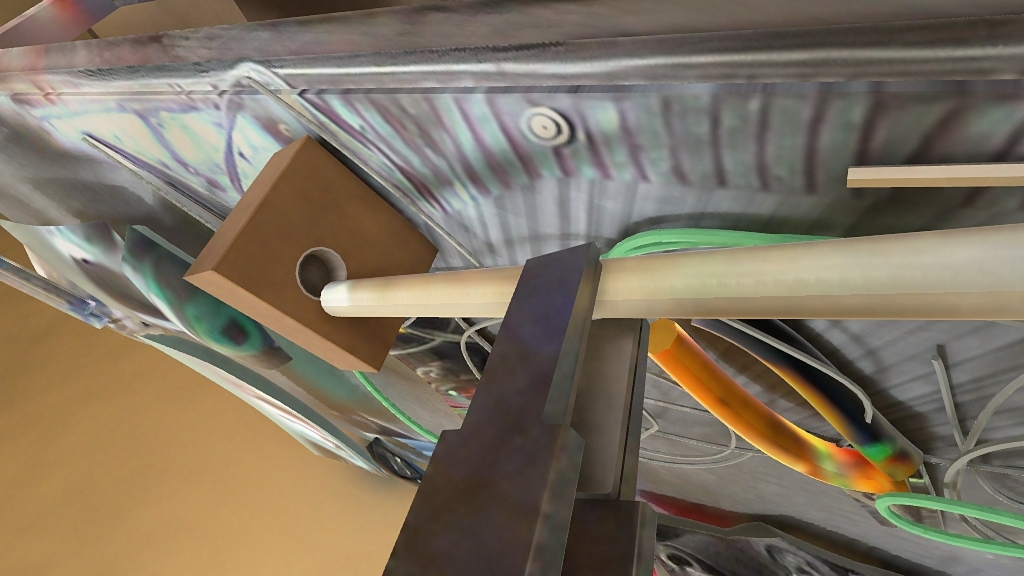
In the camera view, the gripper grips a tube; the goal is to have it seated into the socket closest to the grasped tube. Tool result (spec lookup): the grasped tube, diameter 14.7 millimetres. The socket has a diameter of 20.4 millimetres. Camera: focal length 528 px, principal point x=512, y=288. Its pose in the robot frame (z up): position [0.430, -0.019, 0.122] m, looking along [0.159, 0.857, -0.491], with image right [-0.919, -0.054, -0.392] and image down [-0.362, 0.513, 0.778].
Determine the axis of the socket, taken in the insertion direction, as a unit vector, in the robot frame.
[0.75, 0.66, 0.00]
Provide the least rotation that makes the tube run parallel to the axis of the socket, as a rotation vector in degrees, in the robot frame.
[1, -1, 2]
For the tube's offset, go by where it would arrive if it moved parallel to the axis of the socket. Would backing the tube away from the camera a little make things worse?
Yes
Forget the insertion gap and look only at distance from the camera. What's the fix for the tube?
Move it toward the camera.
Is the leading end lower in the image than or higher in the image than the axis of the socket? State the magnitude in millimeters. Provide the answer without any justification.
lower, 11.1 mm
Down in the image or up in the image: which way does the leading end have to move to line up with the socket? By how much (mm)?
up, 11.1 mm
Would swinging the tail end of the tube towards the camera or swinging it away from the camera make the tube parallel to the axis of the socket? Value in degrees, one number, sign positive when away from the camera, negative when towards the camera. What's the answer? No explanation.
-1
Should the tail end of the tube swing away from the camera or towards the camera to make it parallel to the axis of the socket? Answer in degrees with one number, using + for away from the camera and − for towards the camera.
-1
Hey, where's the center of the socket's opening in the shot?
x=322, y=273
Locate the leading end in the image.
x=336, y=298
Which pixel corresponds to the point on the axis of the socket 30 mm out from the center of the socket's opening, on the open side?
x=360, y=267
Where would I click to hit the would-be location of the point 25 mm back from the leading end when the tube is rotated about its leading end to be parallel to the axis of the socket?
x=368, y=295
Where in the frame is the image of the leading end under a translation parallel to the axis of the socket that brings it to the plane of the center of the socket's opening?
x=333, y=298
